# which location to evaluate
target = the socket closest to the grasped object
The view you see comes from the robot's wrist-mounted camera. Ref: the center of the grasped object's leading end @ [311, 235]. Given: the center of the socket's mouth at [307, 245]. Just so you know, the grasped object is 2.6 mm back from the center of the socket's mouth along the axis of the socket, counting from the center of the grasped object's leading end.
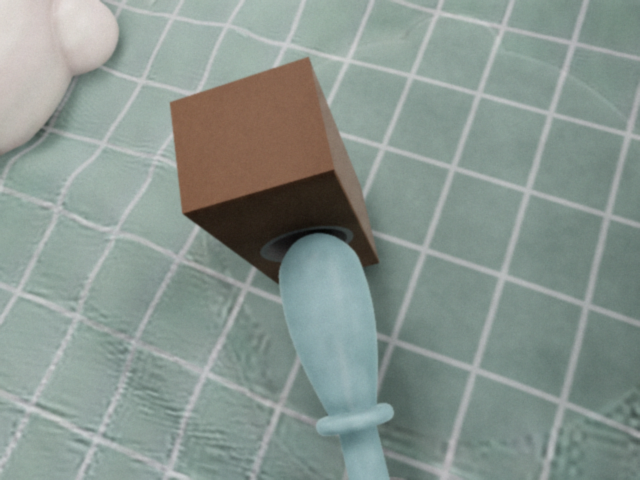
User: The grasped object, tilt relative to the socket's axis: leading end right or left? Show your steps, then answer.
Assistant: Leading end at [311, 235]
50 mm back along its center line: [342, 370]
If it were straight, that would be at [338, 370]
The difference has a component of 4.2 px right
At about 2.91 px/mm, that's 4.2 / 2.91 = 1.4 mm
Its tail end leans asin(1.4 / 50) = 2° that way, so its leading end points left
Answer: Left
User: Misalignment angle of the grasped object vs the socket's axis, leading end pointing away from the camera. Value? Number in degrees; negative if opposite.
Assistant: -6
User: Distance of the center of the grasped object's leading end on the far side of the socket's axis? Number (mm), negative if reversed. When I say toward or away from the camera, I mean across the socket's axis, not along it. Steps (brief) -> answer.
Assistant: Leading end at [311, 235], socket at [307, 245]
Gap along the axis ≈ 2.6 mm
Pushed straight in, it lands at [309, 228]
Its miss has a component of 15.4 px towards the camera
Scale that way ≈ 0.92 px/mm
Offset = 15.4 / 0.92 = 16.7 mm
Answer: -16.7
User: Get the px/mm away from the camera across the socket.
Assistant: 0.9
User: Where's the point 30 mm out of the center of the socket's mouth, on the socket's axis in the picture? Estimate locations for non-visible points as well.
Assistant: [321, 317]
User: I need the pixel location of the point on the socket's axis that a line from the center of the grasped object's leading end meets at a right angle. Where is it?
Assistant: [308, 251]
